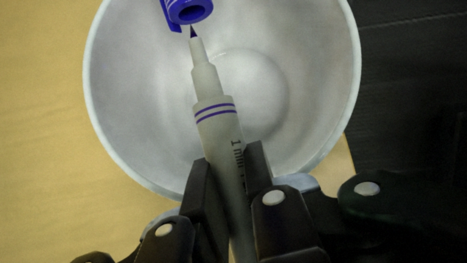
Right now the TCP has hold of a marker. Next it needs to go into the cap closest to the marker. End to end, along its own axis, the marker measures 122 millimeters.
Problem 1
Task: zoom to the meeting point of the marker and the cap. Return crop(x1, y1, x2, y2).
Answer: crop(140, 0, 260, 120)
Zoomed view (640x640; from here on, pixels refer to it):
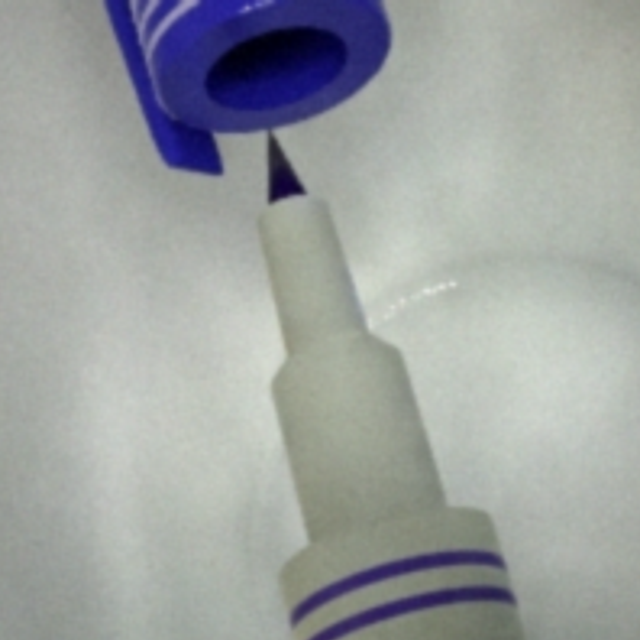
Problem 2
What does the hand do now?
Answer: Swing the marker's tail end 6° to the far side, pivoting on its leading end. Shift the marker 1.8 mm right. Then push it straight in.
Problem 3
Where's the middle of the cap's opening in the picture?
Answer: [276, 70]
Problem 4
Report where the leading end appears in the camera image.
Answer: [266, 122]
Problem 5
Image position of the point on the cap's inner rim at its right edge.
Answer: [347, 49]
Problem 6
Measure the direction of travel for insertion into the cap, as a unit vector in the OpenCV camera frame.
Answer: [-0.29, -0.95, 0.09]
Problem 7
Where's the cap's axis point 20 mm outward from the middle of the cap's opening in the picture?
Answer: [353, 320]
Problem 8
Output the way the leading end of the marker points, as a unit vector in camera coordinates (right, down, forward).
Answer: [-0.27, -0.94, 0.20]
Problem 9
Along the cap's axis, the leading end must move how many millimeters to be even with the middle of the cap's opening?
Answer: 2.8 mm
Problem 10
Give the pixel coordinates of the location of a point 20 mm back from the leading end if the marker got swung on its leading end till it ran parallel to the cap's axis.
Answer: [342, 370]
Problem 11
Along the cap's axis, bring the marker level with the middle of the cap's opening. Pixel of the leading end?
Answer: [256, 88]
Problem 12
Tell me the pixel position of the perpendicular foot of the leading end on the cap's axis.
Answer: [287, 104]
